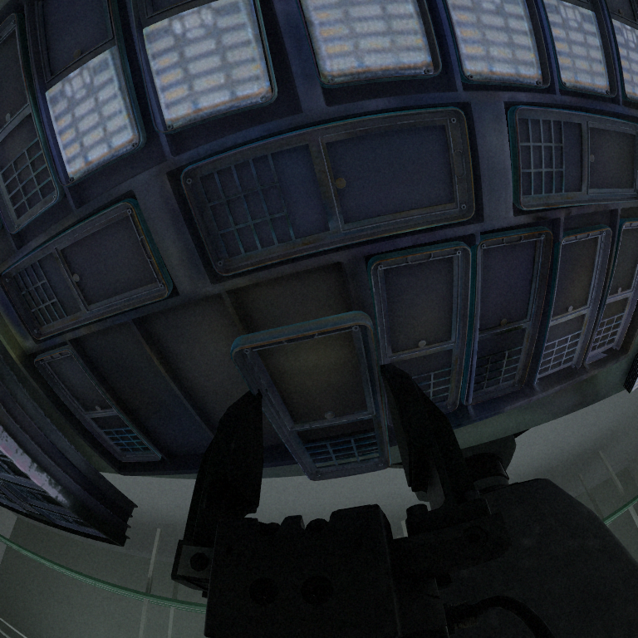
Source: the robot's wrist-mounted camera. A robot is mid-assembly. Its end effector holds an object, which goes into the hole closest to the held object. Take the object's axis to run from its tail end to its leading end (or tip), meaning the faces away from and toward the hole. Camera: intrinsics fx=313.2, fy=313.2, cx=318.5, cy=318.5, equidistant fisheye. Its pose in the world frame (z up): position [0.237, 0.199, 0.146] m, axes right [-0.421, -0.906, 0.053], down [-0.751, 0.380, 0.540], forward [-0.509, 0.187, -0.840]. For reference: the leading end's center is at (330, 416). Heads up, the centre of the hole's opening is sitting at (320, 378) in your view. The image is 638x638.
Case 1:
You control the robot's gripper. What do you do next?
Swing the object's tail end 5° toward the camera, pivoting on its leading end. Move the object 3.8 mm left and 3.1 mm away from the camera. Then push it straight in.

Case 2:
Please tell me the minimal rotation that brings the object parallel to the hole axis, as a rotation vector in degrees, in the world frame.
[2, 5, 0]

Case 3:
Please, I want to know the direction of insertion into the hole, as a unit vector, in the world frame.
[0.00, 0.00, -1.00]

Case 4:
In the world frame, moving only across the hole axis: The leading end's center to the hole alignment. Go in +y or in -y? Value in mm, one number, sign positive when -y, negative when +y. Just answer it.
-4.7
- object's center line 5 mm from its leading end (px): (331, 424)
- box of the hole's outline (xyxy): [224, 257, 383, 449]
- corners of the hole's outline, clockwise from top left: (224, 291), (343, 257), (383, 433), (305, 449)
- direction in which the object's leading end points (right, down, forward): [-0.06, -0.61, 0.79]

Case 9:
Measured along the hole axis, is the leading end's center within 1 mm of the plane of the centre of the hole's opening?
no
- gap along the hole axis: 32.3 mm
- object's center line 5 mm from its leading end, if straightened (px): (331, 423)
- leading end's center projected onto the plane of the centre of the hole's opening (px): (326, 374)
